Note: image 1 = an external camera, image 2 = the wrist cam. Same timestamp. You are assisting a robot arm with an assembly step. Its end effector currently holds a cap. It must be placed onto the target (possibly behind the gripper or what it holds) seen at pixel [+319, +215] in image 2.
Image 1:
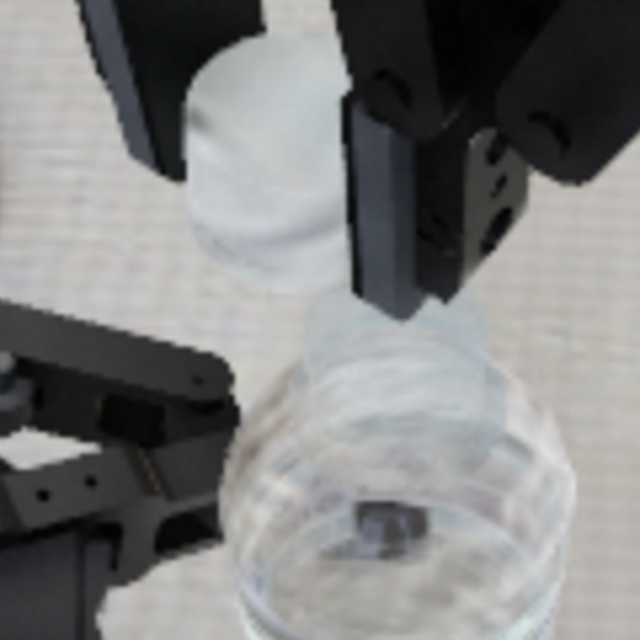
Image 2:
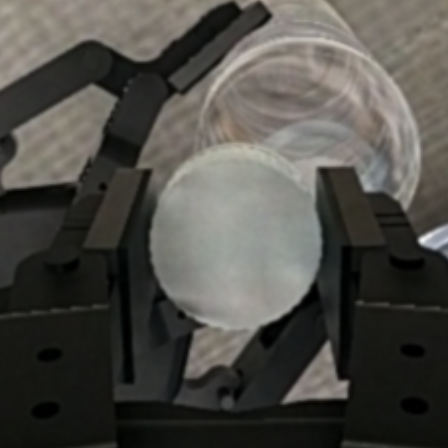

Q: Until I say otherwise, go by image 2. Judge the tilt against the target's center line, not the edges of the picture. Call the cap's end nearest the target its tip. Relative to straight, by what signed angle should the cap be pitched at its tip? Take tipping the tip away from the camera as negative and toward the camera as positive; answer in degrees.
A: +7.5°

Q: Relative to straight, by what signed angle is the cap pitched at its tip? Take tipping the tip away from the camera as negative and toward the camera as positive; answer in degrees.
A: -7.5°

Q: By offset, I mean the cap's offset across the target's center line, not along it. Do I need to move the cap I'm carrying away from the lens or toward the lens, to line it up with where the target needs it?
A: I need to move it away from the lens.

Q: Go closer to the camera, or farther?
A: Farther.

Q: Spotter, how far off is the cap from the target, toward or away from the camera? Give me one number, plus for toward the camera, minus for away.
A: +3.4 mm

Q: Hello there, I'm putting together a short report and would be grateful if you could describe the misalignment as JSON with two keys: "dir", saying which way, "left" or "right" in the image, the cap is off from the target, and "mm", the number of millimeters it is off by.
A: {"dir": "left", "mm": 16.2}
